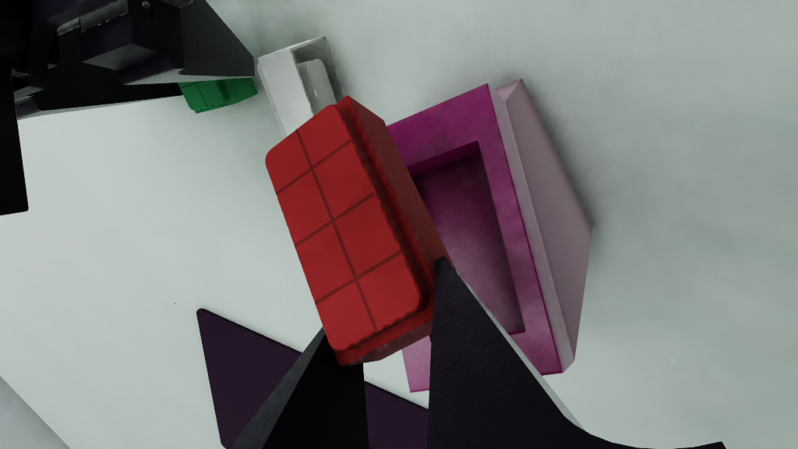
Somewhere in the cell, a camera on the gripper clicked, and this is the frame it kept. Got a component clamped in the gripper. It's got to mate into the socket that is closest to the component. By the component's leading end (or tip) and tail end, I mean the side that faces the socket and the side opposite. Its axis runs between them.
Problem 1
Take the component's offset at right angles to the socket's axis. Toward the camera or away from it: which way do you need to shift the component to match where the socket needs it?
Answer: Toward
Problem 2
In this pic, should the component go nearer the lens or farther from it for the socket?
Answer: Nearer
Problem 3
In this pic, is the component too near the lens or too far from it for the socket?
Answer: Too far
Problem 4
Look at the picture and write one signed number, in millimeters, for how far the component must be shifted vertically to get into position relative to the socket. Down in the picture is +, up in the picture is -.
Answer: +0.8 mm
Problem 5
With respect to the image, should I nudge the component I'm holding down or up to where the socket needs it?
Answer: down
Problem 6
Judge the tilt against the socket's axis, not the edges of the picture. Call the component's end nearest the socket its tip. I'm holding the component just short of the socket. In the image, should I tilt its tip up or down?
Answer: Up
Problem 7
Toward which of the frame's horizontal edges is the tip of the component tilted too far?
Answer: Toward the bottom edge
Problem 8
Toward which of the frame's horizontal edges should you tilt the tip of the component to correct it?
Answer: Toward the top edge
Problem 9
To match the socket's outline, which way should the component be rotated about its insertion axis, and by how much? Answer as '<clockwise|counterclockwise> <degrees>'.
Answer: clockwise 15
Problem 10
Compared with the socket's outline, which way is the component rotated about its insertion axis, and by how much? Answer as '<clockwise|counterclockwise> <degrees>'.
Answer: counterclockwise 15
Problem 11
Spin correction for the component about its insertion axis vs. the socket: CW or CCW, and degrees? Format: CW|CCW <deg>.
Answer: CW 15
